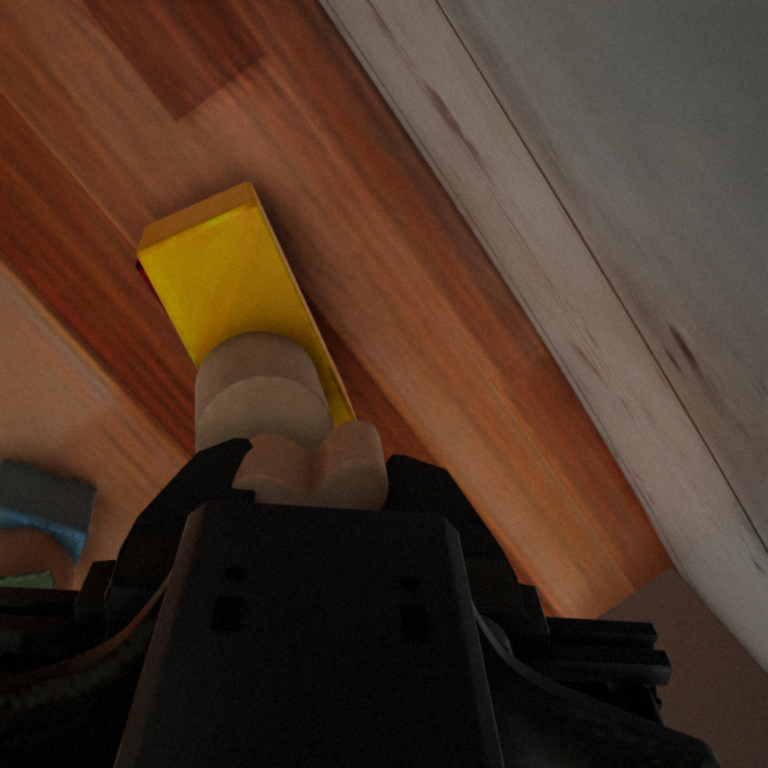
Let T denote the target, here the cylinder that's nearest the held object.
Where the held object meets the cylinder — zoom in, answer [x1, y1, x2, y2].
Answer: [120, 270, 520, 670]
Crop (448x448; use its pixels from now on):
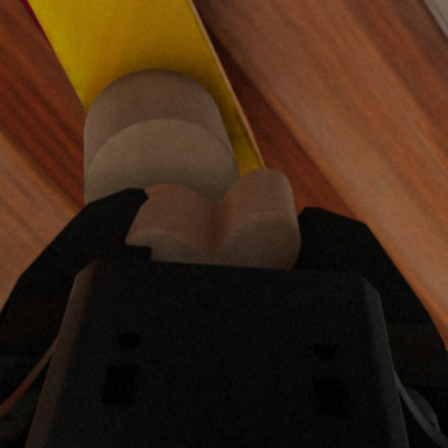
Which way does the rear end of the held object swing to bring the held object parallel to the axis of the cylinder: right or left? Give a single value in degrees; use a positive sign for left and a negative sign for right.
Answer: -6
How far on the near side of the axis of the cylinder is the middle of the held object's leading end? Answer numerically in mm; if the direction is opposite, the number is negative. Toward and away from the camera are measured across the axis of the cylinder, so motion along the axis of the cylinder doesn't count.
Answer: -5.2
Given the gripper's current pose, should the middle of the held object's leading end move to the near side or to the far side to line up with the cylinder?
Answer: near side
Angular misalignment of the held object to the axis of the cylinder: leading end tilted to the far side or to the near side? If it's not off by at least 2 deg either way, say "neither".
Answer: far side
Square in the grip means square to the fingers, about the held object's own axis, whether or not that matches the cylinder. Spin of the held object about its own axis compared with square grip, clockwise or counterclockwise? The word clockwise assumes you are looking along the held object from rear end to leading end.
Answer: counterclockwise
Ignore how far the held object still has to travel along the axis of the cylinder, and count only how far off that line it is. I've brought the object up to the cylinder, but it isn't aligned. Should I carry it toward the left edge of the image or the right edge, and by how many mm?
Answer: The left edge, 8.2 mm
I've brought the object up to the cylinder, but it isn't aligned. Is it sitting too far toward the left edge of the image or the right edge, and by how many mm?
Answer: The right edge, 8.2 mm
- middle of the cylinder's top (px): (163, 191)
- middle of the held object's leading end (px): (224, 249)
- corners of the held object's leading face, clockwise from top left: (134, 188), (287, 162), (311, 308), (163, 333)
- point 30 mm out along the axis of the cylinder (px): (177, 272)
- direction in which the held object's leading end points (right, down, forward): [-0.05, -0.21, 0.98]
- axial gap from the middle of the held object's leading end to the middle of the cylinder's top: 16.6 mm
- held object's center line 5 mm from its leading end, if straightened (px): (228, 263)
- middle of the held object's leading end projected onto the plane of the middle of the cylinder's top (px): (213, 207)
